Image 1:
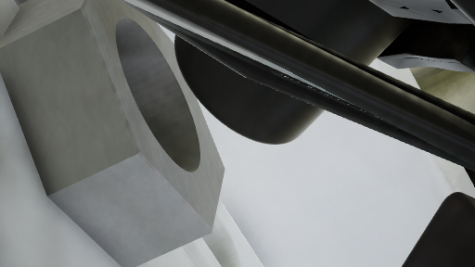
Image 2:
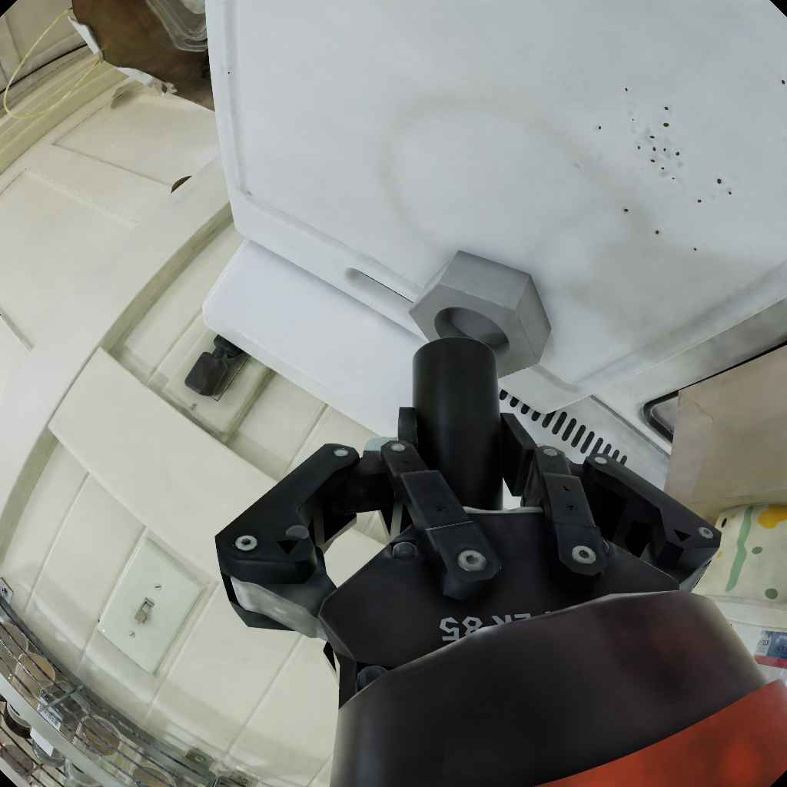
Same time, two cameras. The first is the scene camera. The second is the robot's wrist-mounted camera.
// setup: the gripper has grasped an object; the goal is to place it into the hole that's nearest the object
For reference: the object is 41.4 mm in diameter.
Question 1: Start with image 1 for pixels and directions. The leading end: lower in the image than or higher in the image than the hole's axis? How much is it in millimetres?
5.7 mm lower
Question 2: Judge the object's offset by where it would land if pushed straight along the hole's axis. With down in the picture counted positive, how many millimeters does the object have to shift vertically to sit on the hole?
-5.7 mm
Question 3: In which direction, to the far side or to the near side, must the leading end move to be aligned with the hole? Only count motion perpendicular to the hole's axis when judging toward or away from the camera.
Far side
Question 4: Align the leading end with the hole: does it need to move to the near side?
No
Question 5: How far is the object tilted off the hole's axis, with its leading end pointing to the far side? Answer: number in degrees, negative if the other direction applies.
+20.4
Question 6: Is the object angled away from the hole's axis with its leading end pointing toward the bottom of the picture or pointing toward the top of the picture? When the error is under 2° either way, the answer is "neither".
Down
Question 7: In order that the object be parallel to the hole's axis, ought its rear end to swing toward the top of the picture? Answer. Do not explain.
No
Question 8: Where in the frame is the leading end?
(237, 81)
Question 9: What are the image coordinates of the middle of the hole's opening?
(159, 94)
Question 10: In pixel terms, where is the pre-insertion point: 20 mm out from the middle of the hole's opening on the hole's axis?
(227, 61)
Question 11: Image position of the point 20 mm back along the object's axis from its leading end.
(286, 32)
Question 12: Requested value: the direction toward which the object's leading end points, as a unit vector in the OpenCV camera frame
[-0.60, 0.58, 0.55]
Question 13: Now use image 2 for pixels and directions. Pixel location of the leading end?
(454, 359)
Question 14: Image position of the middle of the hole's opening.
(471, 336)
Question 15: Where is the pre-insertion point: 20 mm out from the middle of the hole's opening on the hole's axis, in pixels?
(455, 365)
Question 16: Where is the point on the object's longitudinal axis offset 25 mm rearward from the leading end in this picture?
(455, 406)
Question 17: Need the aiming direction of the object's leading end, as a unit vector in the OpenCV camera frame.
[0.05, -0.89, 0.46]
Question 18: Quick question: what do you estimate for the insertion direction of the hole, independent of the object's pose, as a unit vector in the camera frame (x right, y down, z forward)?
[0.48, -0.81, 0.34]
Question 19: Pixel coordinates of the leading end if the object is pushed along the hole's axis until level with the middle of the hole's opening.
(470, 328)
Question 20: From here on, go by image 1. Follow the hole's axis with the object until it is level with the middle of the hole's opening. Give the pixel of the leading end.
(164, 116)
